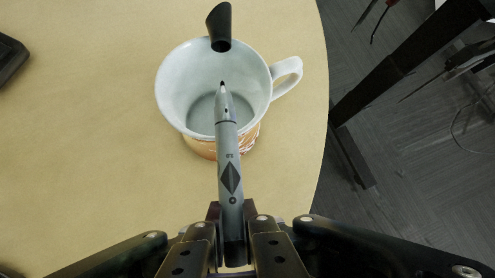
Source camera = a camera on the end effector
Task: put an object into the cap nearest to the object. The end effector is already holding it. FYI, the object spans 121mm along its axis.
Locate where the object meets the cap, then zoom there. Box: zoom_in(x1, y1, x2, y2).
zoom_in(160, 20, 260, 120)
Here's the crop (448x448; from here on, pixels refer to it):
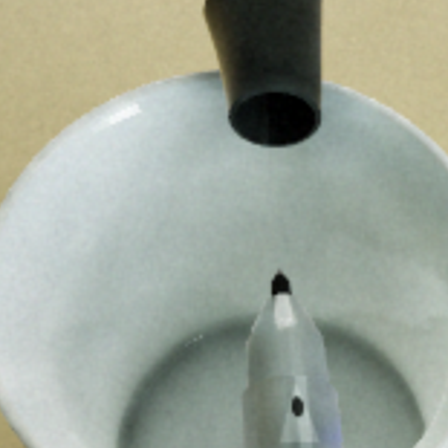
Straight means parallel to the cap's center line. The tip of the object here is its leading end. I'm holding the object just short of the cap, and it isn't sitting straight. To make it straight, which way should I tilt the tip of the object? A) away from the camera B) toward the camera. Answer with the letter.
B
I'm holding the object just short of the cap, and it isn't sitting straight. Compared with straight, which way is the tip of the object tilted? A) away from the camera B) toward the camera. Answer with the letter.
A
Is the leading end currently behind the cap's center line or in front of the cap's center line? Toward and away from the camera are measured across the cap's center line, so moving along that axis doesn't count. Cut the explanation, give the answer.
In front
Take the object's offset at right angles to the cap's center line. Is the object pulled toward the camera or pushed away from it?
pulled
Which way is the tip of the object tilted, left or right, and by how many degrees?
Left, 3 degrees
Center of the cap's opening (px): [275, 119]
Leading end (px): [279, 267]
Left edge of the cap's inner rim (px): [234, 118]
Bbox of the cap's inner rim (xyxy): [234, 92, 315, 144]
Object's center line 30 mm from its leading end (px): [292, 433]
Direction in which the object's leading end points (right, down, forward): [-0.10, -0.94, 0.34]
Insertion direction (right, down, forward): [-0.05, -0.96, 0.26]
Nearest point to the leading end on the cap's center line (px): [278, 275]
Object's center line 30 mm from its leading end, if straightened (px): [282, 439]
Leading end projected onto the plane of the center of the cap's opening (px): [276, 109]
